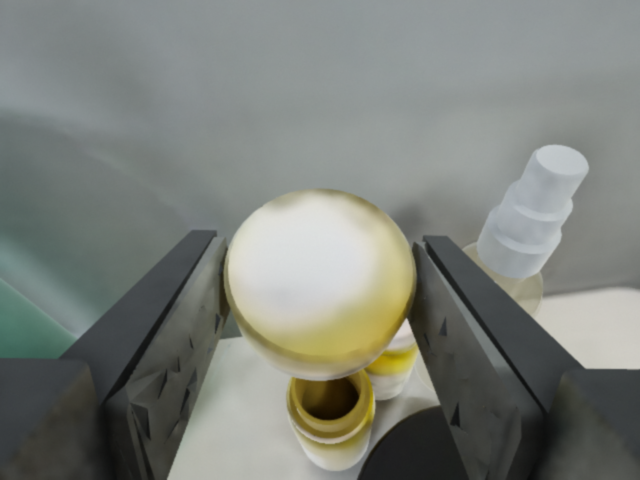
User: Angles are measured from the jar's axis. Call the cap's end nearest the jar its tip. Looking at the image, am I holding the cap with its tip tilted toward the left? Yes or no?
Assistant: Yes
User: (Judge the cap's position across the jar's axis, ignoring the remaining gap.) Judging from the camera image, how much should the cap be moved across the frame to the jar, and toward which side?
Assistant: 0.7 mm toward the left
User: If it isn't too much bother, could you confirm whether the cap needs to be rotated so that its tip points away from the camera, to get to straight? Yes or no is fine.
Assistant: No
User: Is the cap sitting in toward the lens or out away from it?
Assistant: in
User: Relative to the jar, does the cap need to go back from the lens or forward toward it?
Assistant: Back from the lens, 5.6 mm.
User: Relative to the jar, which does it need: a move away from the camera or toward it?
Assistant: away
